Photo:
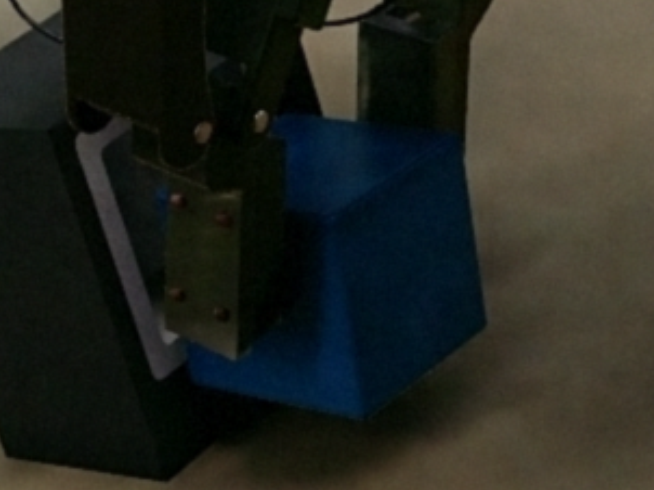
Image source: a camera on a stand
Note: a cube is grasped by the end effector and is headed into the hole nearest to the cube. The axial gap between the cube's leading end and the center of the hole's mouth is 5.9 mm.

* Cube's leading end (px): (237, 246)
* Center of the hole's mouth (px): (201, 197)
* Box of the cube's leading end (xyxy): [152, 109, 315, 386]
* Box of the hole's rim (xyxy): [99, 51, 296, 347]
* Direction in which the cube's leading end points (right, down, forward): [-0.73, -0.11, 0.67]
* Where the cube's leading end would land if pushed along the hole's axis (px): (217, 244)
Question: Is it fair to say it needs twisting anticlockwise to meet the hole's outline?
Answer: Yes
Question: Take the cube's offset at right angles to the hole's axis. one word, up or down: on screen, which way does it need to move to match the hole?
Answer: up
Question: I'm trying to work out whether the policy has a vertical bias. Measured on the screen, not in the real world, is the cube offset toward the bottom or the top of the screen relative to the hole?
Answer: Bottom
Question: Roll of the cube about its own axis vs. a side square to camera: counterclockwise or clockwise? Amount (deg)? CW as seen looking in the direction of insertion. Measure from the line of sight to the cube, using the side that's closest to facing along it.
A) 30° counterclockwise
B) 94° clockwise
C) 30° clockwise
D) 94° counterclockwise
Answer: A
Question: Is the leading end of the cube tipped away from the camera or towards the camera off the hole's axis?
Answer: Towards
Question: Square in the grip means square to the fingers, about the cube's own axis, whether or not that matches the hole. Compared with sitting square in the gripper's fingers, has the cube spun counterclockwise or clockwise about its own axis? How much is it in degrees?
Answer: 2° clockwise
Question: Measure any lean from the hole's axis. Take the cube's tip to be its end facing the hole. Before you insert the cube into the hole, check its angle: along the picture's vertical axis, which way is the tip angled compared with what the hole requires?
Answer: Up
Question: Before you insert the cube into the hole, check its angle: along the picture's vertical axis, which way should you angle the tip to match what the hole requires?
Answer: Down
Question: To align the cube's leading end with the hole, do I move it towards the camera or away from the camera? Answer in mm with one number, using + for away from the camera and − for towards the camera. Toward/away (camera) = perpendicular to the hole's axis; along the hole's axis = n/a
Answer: -7
